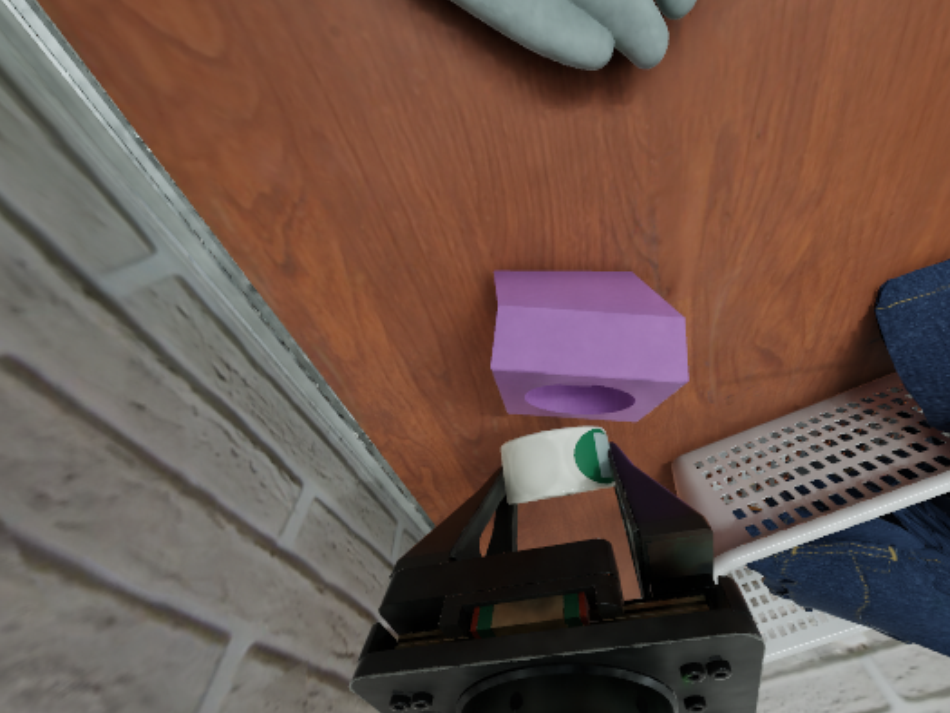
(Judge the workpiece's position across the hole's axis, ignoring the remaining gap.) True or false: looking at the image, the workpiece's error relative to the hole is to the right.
False
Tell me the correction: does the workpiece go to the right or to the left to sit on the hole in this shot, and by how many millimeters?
To the right, 12.3 millimeters
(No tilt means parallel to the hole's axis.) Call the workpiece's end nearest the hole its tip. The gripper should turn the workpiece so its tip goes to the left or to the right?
So the tip goes to the right.
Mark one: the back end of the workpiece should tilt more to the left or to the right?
left
